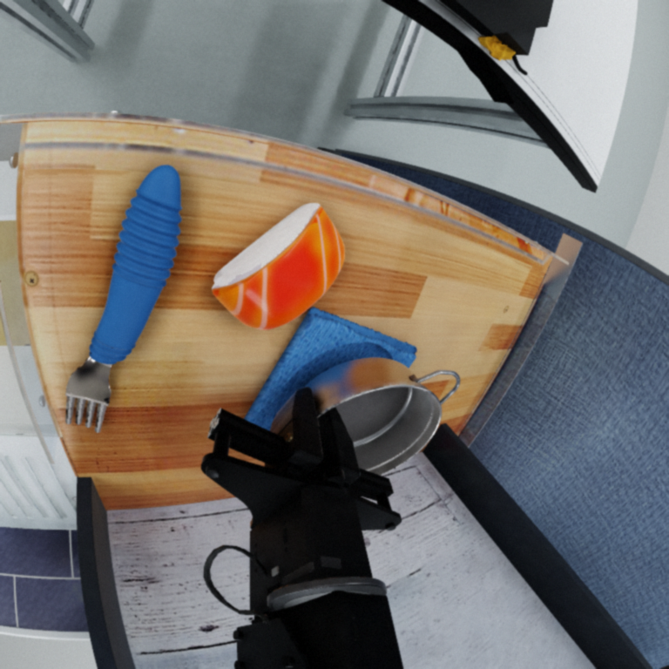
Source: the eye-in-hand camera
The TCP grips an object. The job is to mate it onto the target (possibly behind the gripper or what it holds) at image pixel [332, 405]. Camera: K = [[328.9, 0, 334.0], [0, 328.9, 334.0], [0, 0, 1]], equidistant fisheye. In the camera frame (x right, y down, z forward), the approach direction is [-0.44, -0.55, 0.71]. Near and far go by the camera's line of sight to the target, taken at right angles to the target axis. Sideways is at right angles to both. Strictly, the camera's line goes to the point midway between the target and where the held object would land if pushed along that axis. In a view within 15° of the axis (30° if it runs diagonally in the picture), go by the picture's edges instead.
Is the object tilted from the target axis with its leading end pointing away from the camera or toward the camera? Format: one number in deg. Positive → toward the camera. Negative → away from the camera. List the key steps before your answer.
Leading end at (353, 407)
30 mm back along its center line: (368, 442)
If it were straight, that would be at (376, 440)
The difference has a component of 1.6 px toward the camera
At about 0.71 px/mm, that's 1.6 / 0.71 = 2.3 mm
Its back end leans asin(2.3 / 30) = 4° that way, so its leading end points away from the camera
=> -4

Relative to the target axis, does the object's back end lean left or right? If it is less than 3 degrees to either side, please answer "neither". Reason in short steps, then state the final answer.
Leading end at (353, 407)
30 mm back along its center line: (368, 442)
If it were straight, that would be at (376, 440)
The difference has a component of 7.6 px left
At about 1.62 px/mm, that's 7.6 / 1.62 = 4.7 mm
Its back end leans asin(4.7 / 30) = 9° that way, so its leading end points right
=> Left

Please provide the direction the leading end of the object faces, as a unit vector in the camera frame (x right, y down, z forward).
[-0.28, -0.58, 0.77]

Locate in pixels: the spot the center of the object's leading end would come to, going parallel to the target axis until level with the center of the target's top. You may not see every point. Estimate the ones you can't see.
(346, 397)
